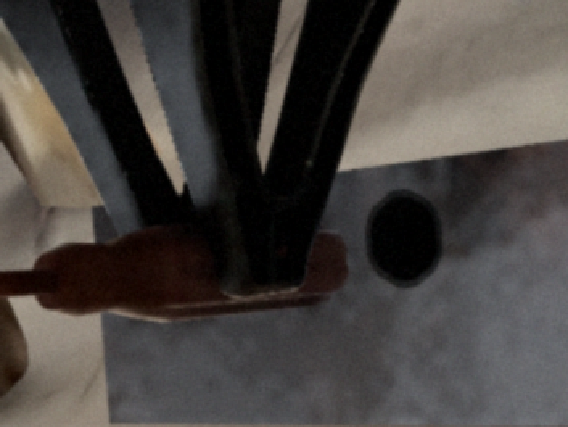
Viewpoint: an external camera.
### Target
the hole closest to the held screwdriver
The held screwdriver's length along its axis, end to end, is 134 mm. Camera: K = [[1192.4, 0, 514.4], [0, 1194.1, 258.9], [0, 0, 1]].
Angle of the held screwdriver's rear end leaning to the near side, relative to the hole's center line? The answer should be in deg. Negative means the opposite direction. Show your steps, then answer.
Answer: If it were straight, the held screwdriver would be seen about 41° from end-on
It's seen about 40° from end-on
Its rear end leans 41 - 40 = 1° to the near side, so its leading end points to the far side
Answer: 1

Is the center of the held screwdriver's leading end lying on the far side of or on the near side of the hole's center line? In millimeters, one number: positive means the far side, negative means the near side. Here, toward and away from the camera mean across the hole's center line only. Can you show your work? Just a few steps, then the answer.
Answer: Leading end at [324, 262], hole at [403, 238]
Gap along the axis ≈ 14.2 mm
Pushed straight in, it lands at [376, 258]
Its miss has a component of 27.9 px to the far side
Scale that way ≈ 4.43 px/mm
Offset = 27.9 / 4.43 = 6.3 mm
Answer: 6.3
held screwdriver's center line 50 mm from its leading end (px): [82, 279]
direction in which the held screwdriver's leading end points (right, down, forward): [0.51, -0.04, 0.86]
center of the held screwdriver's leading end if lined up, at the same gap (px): [351, 241]
